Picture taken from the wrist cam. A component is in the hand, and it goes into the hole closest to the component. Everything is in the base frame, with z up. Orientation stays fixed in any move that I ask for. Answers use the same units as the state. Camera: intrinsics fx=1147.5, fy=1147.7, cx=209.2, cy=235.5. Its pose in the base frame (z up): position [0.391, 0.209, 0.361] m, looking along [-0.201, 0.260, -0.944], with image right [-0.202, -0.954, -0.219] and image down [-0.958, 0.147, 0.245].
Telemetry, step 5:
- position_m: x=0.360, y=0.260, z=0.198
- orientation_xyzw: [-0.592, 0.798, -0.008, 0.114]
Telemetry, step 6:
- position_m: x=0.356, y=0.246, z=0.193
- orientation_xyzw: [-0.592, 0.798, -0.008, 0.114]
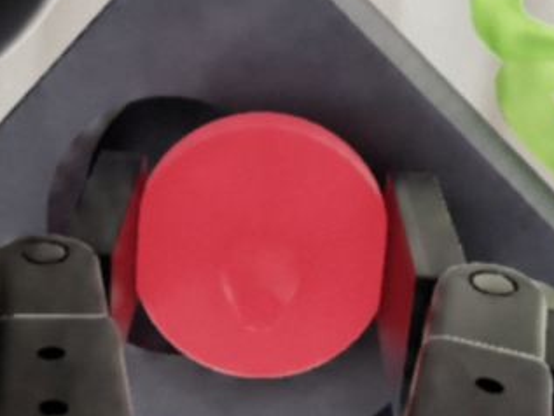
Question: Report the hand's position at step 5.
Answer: x=0.360, y=0.260, z=0.198

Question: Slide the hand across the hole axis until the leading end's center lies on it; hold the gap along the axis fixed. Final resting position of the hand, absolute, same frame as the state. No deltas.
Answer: x=0.359, y=0.261, z=0.193

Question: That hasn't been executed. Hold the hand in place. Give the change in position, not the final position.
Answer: x=0.000, y=0.000, z=0.000
